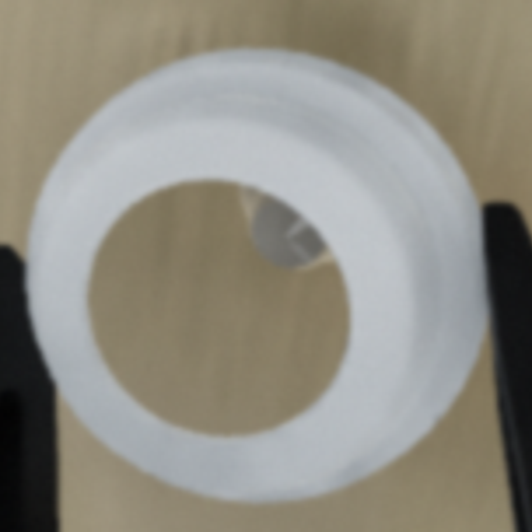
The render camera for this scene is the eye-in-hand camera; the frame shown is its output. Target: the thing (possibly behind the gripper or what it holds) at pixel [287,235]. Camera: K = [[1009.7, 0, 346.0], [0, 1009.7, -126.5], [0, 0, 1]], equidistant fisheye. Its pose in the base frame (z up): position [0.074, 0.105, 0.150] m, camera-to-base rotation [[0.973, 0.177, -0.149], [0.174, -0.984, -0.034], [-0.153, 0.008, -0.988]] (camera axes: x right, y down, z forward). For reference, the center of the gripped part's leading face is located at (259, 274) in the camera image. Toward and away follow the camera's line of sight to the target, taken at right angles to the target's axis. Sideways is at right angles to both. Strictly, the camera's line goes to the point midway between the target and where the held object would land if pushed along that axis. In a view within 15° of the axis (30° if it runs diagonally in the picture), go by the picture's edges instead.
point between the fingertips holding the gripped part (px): (243, 251)
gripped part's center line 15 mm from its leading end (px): (232, 298)
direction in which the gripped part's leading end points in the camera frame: [0.10, 0.23, 0.97]
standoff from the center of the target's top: 13.7 mm
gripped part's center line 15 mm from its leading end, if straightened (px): (224, 331)
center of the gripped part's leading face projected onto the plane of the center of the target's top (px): (285, 233)
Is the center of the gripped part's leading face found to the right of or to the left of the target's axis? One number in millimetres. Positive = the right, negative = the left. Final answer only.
-0.4
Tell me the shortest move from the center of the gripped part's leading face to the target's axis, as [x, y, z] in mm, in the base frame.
[0.3, -0.3, 0.0]
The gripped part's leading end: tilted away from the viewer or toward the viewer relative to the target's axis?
away
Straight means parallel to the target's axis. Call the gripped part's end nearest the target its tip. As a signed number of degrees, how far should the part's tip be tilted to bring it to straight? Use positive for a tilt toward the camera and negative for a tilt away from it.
+14°
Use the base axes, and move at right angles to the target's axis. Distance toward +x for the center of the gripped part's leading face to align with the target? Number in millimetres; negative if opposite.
0.3
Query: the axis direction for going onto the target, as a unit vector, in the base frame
[0.00, 0.00, -1.00]
